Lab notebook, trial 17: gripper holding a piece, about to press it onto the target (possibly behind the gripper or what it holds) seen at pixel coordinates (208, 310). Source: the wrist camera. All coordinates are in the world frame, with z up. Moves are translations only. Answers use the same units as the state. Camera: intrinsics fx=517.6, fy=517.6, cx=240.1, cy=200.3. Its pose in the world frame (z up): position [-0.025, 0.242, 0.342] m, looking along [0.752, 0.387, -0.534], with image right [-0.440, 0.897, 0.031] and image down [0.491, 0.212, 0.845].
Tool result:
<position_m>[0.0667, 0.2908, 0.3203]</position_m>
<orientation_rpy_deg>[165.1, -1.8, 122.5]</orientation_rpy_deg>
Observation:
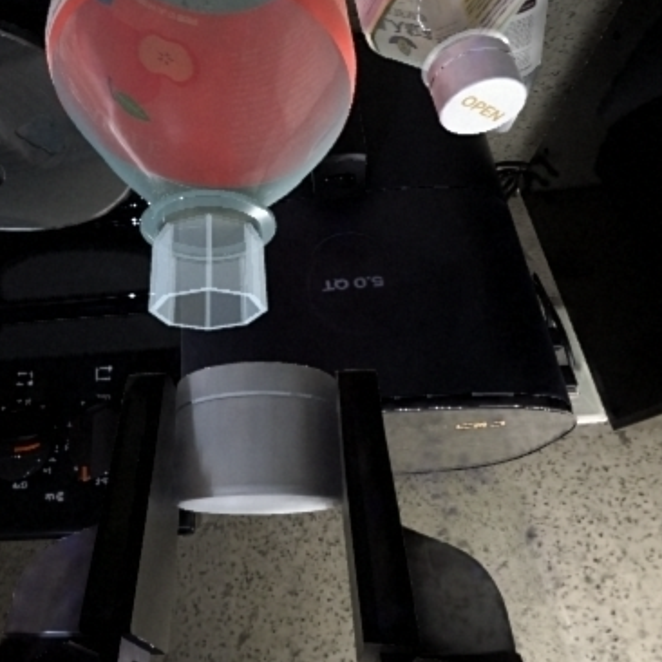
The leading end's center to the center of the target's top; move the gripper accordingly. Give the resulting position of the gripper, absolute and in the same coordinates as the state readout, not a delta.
[0.0744, 0.2837, 0.3030]
